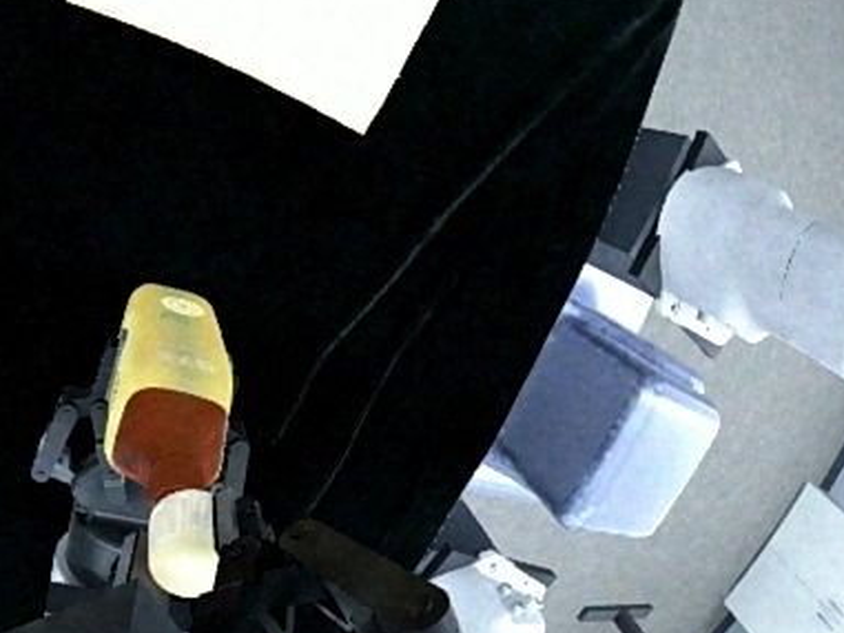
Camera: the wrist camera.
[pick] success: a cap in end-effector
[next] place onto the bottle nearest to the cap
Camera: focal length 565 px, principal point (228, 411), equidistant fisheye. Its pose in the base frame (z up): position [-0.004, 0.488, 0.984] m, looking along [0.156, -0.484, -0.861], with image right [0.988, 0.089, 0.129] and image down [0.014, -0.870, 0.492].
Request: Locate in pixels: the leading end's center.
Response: (192, 523)

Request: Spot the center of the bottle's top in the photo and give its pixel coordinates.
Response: (178, 508)

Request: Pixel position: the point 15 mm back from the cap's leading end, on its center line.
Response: (193, 547)

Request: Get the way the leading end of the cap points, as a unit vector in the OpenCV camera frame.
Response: [-0.07, -0.40, 0.91]

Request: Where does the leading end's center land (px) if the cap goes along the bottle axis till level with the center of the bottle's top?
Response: (189, 495)

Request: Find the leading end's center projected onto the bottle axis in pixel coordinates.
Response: (180, 536)

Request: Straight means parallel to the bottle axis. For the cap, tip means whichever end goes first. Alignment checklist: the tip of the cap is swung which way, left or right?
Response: right

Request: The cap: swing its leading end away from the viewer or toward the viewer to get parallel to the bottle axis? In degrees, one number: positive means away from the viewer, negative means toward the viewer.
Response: -6

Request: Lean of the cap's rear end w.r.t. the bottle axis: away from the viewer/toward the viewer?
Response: Toward

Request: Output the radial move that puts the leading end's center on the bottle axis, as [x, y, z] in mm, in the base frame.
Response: [-4.1, -6.8, 0.0]

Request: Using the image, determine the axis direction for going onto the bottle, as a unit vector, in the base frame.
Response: [0.00, 0.00, -1.00]

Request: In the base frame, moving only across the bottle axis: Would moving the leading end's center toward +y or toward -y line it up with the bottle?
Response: -y

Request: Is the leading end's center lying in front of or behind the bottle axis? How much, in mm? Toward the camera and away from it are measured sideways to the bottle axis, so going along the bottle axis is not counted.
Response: 6.2 mm in front

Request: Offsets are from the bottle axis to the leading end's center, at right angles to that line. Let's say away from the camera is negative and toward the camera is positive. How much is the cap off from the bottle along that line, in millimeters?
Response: +6.2 mm

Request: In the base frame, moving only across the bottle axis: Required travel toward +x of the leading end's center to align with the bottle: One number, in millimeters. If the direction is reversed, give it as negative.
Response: -4.1
